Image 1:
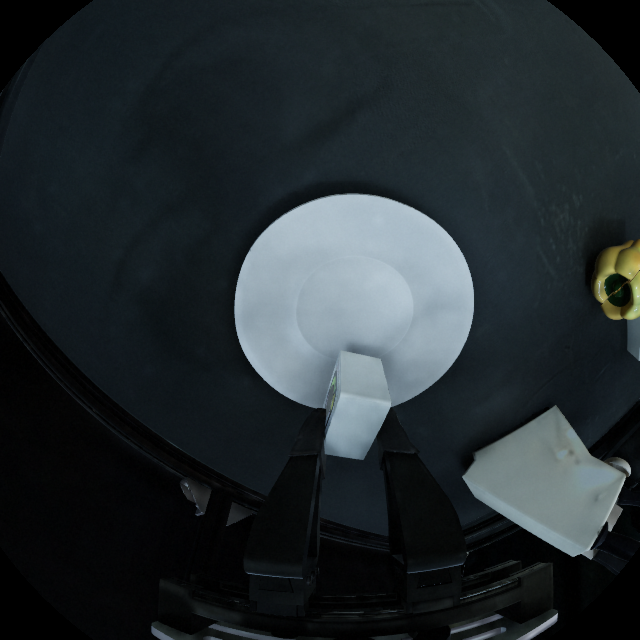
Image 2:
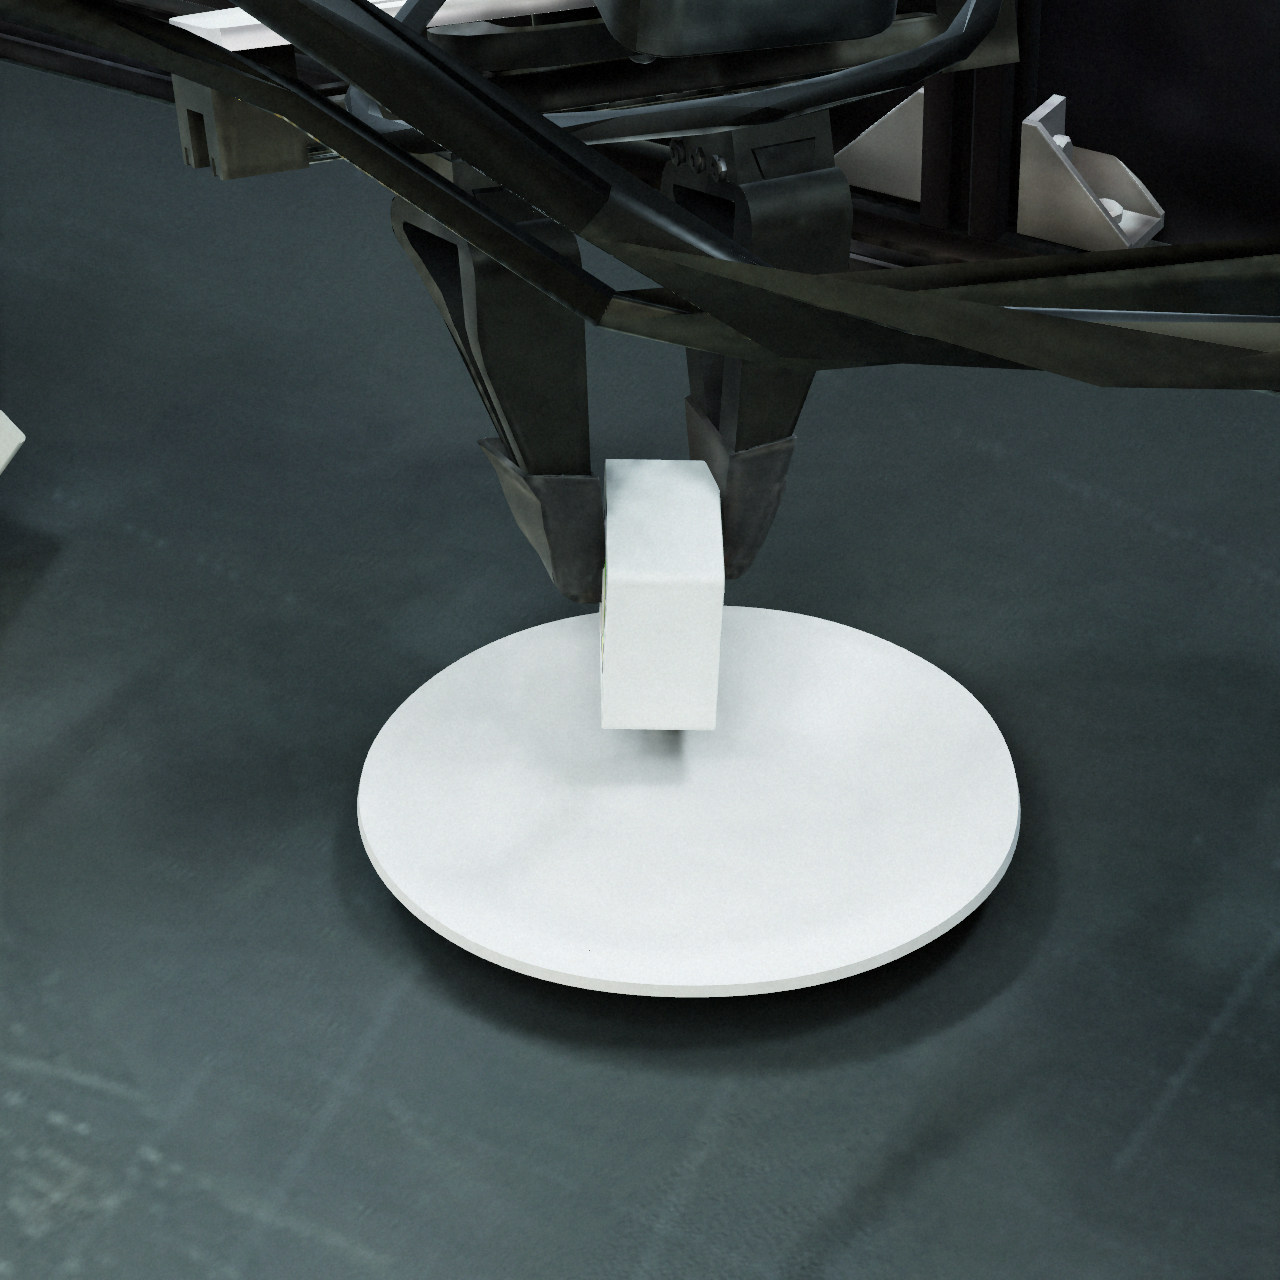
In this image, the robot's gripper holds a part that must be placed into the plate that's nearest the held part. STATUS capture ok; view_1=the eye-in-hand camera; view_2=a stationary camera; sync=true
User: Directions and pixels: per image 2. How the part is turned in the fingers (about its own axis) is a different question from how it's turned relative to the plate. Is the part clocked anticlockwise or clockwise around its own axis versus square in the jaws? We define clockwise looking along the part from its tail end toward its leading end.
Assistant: Clockwise
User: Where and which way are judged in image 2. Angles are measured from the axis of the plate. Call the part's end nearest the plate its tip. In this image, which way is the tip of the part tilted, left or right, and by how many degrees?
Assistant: Left, 3 degrees
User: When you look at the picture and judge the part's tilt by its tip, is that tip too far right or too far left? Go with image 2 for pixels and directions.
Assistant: The tip is too far left.
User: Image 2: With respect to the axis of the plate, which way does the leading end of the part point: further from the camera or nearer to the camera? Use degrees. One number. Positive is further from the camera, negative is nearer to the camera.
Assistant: 5
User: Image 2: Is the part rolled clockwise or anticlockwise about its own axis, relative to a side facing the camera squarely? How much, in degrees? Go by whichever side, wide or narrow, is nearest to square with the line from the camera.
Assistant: Anticlockwise, 3 degrees
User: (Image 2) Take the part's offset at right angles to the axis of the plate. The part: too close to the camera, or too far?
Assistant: Too far
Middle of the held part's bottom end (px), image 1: (350, 382)
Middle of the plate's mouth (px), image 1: (357, 325)
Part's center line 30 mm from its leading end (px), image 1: (352, 421)
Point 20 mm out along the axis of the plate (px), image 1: (361, 349)
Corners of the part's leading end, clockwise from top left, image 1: (340, 348), (380, 357), (359, 411), (323, 404)
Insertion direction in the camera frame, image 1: [0.04, -0.47, 0.88]
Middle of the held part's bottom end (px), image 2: (656, 670)
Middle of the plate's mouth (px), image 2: (691, 782)
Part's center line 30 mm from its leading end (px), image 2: (662, 545)
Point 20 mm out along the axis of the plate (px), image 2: (690, 692)
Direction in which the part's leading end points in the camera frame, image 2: [-0.04, 0.78, 0.62]
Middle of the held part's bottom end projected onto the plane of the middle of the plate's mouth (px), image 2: (656, 684)
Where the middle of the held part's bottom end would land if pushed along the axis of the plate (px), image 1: (350, 378)
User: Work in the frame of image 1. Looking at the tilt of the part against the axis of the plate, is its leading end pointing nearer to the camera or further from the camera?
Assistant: Further
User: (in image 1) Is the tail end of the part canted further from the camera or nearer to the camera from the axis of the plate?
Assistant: Nearer
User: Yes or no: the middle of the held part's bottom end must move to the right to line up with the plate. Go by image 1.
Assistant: Yes
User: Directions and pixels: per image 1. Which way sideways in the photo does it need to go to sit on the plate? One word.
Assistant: right
